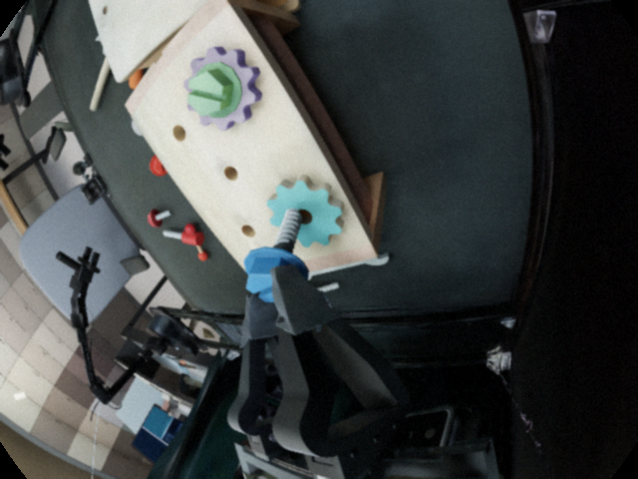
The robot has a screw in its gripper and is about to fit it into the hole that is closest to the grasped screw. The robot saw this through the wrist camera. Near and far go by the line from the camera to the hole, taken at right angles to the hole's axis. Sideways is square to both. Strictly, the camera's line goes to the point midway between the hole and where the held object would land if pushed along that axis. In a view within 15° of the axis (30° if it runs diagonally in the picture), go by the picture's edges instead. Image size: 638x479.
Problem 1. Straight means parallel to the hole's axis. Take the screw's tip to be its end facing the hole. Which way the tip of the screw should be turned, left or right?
It should be turned to the right.

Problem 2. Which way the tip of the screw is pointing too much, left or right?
It points too much to the left.

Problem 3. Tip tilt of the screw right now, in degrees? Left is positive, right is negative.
+8°

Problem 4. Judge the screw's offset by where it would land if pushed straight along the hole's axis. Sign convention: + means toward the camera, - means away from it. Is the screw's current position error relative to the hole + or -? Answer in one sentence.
The error is +.

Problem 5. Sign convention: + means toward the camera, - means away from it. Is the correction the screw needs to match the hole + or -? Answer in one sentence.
The correction is -.

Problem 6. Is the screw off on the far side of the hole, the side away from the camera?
No

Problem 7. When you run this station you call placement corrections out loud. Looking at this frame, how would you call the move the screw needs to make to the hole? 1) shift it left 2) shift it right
2

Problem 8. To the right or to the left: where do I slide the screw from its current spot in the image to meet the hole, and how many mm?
To the right, 6.5 mm
